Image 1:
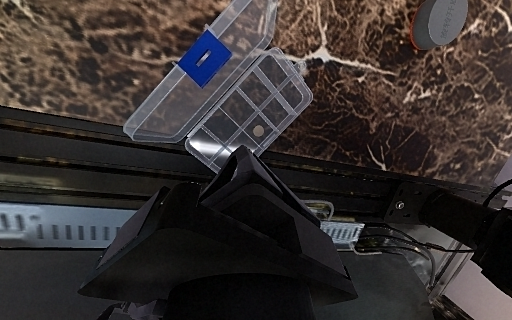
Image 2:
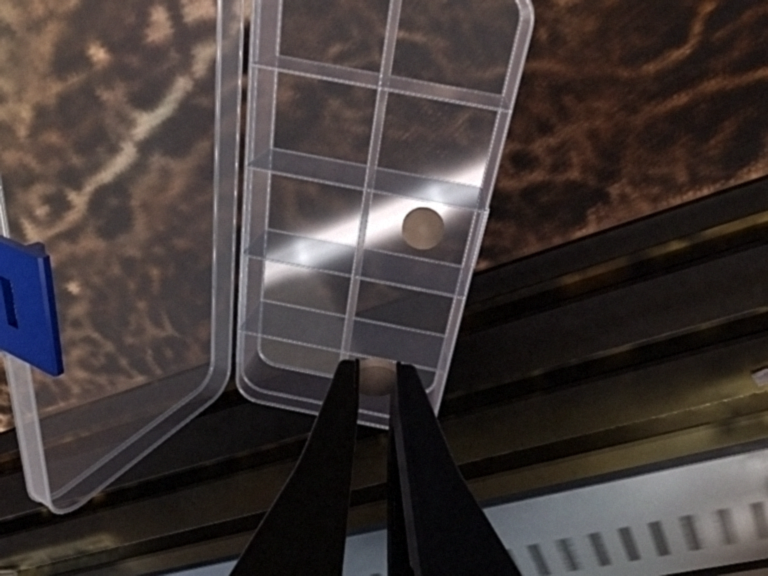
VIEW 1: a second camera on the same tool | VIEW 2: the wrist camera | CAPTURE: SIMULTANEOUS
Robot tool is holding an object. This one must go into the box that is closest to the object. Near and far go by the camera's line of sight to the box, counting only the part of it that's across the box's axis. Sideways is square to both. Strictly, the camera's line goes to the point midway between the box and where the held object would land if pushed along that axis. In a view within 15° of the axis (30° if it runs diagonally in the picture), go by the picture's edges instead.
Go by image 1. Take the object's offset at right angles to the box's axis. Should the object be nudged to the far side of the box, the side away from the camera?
Yes
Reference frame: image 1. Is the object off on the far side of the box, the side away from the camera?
No
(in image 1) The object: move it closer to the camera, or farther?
Farther
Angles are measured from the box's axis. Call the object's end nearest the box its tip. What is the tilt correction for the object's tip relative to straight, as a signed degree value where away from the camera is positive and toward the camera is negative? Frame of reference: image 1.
+13.4°
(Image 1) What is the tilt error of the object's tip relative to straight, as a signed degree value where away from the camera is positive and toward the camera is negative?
-13.4°
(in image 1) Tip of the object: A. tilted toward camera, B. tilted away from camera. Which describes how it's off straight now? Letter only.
A
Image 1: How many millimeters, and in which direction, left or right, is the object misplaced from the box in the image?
1.5 mm, left
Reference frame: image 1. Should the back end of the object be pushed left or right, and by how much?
Right, 12.0°
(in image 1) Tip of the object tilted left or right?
Right
